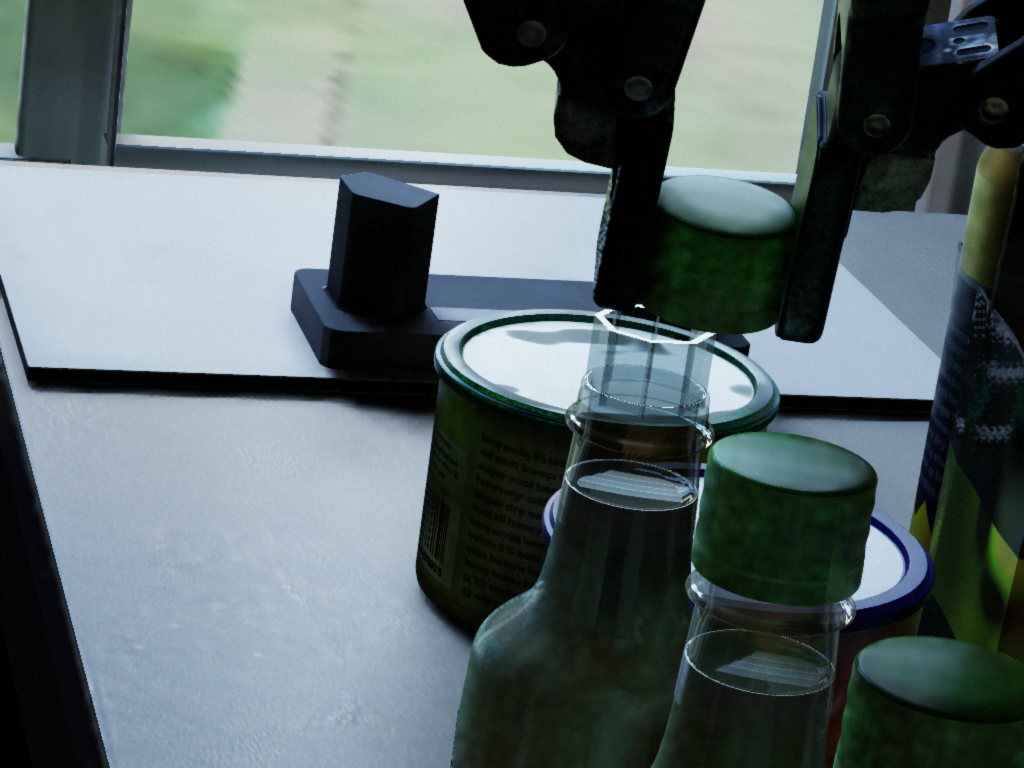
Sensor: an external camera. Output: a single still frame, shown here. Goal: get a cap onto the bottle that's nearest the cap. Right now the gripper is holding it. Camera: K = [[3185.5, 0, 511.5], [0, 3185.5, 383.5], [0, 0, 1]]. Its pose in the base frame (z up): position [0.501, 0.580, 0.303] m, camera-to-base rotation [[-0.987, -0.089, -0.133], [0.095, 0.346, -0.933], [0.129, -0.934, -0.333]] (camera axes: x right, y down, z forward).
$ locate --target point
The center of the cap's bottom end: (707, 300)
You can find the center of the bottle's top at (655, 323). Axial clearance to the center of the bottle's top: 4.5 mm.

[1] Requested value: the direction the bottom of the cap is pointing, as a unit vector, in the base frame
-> [0.01, -0.12, -0.99]
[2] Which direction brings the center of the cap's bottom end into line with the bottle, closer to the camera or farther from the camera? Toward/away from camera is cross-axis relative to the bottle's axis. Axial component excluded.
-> Closer
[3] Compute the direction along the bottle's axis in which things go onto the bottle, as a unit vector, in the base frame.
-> [0.00, 0.00, -1.00]
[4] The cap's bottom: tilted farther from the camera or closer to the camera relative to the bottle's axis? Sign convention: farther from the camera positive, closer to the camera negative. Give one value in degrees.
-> 7
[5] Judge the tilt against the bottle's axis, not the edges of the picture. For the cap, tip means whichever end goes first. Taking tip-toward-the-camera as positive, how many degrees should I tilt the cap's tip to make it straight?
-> 7 degrees
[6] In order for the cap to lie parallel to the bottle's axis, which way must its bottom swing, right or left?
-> Right
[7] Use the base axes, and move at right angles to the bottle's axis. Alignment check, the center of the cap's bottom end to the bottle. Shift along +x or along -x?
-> +x
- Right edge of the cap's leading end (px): (782, 314)
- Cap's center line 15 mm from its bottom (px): (722, 219)
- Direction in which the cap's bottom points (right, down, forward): [-0.15, 0.88, 0.45]
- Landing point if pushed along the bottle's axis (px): (703, 325)
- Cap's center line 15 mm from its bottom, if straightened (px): (720, 215)
